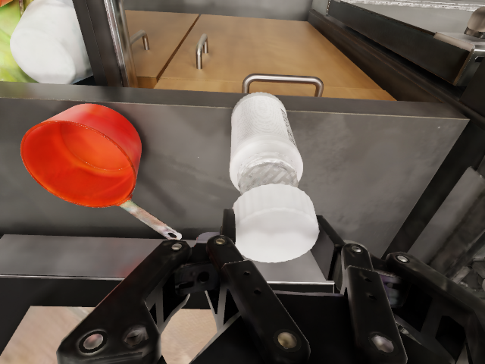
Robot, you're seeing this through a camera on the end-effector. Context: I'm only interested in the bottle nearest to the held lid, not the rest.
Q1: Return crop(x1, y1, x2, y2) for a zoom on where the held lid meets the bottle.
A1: crop(200, 130, 340, 270)
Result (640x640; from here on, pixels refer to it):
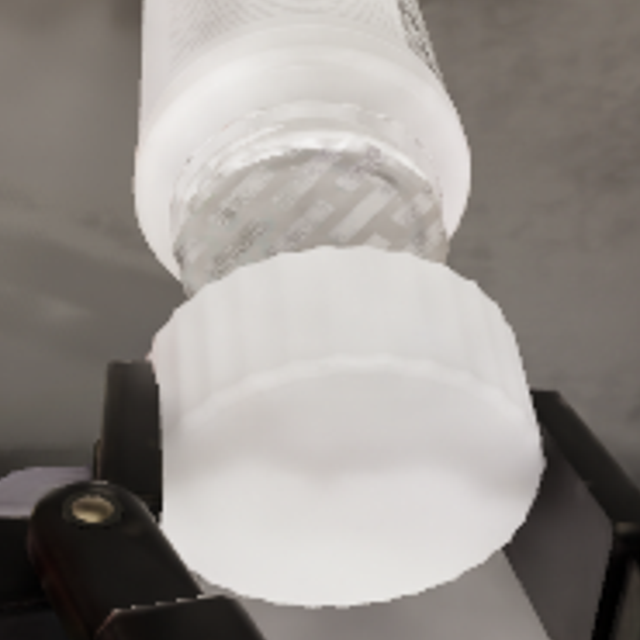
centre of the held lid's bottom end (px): (328, 385)
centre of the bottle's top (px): (310, 253)
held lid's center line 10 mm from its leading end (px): (336, 442)
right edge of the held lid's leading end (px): (518, 360)
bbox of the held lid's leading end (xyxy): [141, 244, 517, 500]
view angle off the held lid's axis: 48°
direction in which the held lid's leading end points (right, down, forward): [-0.02, -0.66, 0.75]
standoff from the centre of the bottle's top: 22.0 mm
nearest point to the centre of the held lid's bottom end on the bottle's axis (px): (324, 359)
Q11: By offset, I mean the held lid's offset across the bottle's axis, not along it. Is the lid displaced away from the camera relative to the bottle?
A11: Yes
